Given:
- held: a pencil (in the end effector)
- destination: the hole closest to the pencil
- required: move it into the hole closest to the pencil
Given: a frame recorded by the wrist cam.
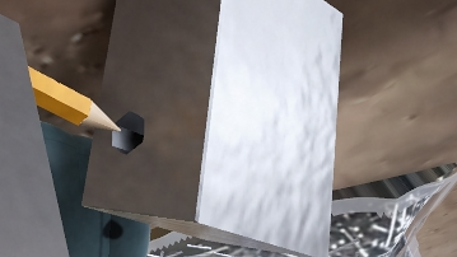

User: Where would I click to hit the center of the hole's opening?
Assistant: (127, 132)
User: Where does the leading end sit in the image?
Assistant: (119, 130)
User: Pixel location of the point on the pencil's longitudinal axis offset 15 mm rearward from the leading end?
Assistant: (71, 105)
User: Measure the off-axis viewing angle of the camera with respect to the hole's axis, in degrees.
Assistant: 45.5
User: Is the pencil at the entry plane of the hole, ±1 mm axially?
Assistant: no
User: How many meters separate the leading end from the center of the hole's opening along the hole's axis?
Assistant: 0.0042 m
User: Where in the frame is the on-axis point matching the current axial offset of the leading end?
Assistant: (116, 128)
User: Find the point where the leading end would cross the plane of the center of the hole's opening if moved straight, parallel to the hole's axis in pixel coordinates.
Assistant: (131, 135)
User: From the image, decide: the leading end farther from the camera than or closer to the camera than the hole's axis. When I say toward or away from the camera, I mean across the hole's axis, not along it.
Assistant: closer
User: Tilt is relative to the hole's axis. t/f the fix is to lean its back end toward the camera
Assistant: true
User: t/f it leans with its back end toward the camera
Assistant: false
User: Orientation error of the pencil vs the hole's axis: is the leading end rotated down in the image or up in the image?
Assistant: down
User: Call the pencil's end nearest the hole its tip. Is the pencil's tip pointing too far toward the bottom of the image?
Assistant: Yes
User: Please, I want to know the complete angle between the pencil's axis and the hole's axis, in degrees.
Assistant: 10.5
